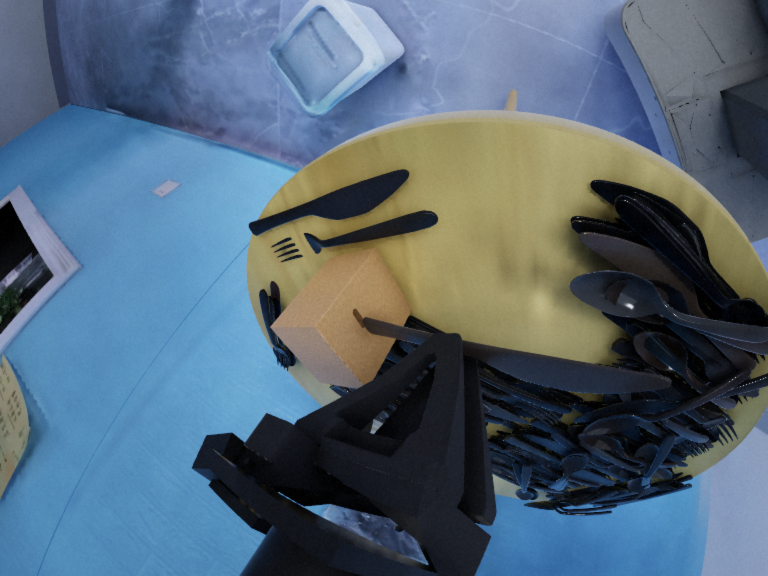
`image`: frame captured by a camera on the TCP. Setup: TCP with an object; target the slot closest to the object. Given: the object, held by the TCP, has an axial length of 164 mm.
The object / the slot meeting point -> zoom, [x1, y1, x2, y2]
[330, 260, 460, 390]
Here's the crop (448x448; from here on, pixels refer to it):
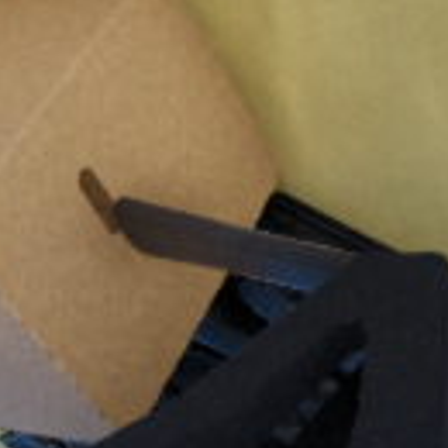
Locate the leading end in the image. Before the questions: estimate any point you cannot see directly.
[128, 224]
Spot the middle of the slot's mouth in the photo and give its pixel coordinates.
[101, 201]
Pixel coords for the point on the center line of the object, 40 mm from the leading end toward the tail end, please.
[287, 263]
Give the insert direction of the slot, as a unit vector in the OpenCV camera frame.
[-0.77, 0.09, 0.63]
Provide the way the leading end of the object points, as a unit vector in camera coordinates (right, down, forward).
[-0.65, -0.06, 0.76]
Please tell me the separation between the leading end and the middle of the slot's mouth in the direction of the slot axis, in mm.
3.9 mm
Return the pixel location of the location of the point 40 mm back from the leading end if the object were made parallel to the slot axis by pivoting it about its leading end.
[317, 219]
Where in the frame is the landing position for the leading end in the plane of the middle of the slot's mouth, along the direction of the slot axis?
[111, 224]
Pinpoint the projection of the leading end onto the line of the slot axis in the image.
[117, 200]
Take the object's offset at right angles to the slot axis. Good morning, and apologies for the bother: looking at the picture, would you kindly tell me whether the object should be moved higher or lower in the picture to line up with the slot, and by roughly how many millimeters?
Higher, by 4.3 mm
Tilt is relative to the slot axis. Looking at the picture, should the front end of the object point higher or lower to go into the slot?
lower
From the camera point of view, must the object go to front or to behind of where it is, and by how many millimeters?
To front, 2.6 mm
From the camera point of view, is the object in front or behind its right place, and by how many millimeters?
Behind, 2.6 mm
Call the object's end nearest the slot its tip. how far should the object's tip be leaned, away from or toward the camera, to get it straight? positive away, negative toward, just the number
-10°
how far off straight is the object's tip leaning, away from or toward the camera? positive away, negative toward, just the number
+10°
